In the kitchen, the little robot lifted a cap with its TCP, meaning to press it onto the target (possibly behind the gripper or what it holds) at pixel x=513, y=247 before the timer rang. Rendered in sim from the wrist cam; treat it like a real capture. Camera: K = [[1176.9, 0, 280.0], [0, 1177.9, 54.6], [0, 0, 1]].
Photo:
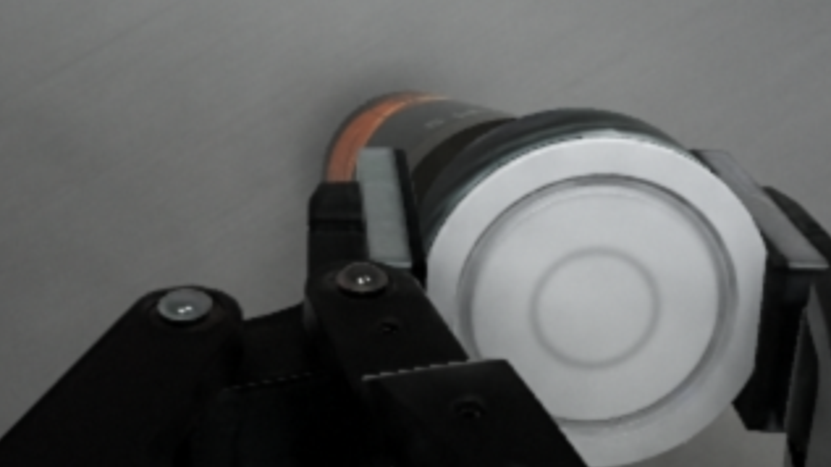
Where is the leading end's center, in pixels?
x=568, y=265
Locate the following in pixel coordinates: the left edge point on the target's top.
x=385, y=249
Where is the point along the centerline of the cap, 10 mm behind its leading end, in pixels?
x=588, y=299
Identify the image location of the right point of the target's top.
x=640, y=245
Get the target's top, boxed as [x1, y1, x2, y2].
[387, 119, 638, 374]
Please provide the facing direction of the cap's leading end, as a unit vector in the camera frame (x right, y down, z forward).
[0.00, -0.22, 0.98]
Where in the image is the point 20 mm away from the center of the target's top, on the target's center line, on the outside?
x=554, y=273
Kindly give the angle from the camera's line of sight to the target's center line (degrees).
19.0°
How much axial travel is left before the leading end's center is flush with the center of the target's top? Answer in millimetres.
37.1 mm
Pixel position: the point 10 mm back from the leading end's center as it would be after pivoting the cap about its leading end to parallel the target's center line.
x=596, y=282
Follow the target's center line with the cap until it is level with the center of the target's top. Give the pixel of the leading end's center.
x=490, y=217
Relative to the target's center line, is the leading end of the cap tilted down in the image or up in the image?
Up
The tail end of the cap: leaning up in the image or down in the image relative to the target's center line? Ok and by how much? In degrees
Down, 11.1°
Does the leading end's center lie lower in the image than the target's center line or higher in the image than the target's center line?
Higher
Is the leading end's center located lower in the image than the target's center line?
No
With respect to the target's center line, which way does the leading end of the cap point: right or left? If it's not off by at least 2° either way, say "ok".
Right
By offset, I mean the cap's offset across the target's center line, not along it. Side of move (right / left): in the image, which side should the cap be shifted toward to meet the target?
Right
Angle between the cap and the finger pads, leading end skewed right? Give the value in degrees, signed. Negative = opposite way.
-1.1
